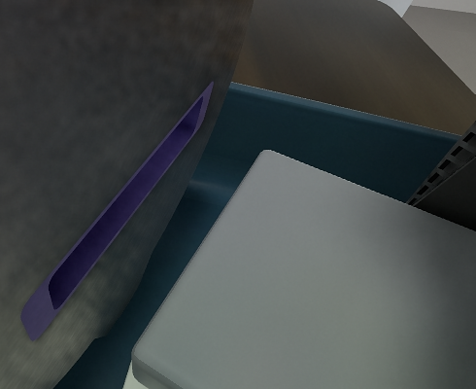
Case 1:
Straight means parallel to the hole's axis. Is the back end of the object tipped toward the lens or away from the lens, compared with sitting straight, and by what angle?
Toward the lens, 6.8°
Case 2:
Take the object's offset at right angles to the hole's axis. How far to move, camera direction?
2.5 mm toward the camera.
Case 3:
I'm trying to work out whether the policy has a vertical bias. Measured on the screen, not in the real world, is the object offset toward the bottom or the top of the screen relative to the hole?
Bottom
